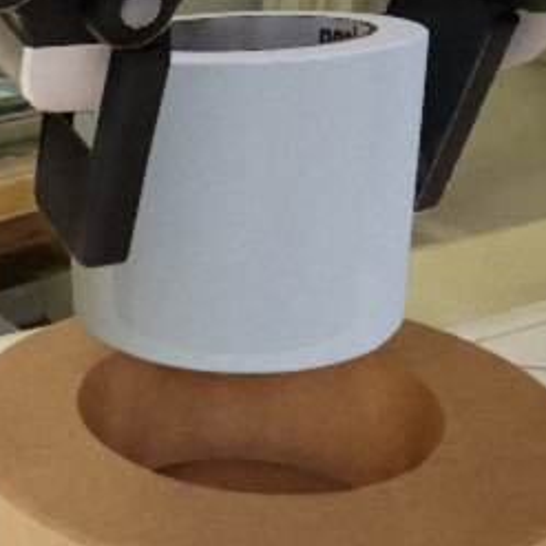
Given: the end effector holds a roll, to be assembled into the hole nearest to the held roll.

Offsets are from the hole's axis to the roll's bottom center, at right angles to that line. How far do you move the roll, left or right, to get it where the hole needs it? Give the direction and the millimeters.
4.0 mm right

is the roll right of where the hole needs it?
no

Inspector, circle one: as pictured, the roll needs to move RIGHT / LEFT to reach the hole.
Right

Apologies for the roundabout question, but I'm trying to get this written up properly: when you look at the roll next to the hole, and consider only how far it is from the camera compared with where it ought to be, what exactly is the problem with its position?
It's too far from the camera

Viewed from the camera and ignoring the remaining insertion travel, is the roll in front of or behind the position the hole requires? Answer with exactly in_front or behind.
behind

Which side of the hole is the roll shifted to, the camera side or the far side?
The far side, 17.3 mm.

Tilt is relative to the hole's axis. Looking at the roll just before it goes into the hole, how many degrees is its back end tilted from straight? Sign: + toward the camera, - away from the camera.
+1.6°

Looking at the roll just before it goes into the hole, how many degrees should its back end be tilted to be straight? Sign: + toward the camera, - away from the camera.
-1.6°
